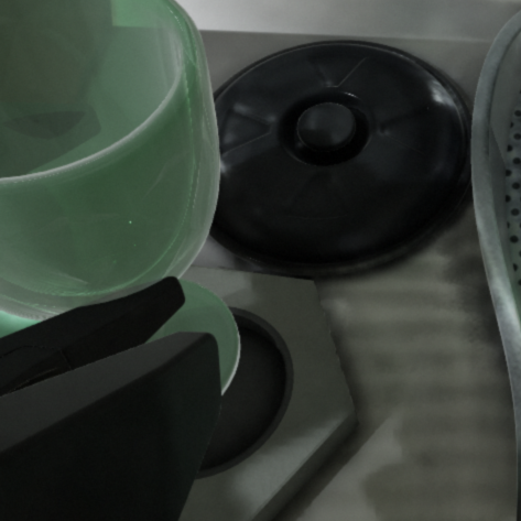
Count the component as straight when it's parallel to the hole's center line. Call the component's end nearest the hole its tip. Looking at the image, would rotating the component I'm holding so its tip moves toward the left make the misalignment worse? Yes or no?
Yes

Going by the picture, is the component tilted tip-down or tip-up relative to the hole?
tip-down

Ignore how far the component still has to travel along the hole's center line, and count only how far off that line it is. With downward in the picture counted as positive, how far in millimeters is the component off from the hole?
+1 mm

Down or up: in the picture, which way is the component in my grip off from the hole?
down

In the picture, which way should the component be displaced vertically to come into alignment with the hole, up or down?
Up

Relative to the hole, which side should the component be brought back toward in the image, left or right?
Right
